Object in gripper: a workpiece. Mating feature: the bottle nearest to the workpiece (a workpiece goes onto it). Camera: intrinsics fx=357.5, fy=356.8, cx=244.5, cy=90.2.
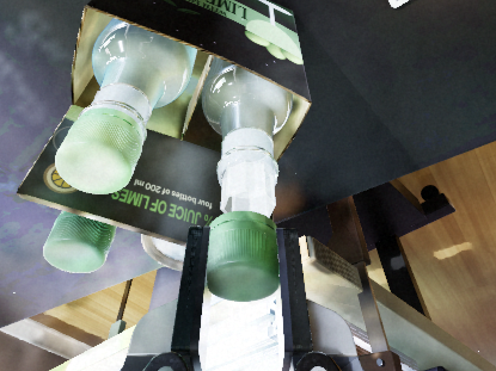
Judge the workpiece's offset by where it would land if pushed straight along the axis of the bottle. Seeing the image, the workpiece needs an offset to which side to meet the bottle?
The right
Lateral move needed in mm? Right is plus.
2 mm
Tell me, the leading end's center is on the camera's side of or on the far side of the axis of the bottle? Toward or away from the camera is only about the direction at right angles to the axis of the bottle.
far side
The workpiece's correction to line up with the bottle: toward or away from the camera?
Toward
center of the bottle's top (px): [247, 207]
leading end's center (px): [243, 232]
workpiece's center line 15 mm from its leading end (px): [242, 273]
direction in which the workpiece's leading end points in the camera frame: [0.00, -0.56, 0.83]
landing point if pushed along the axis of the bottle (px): [243, 212]
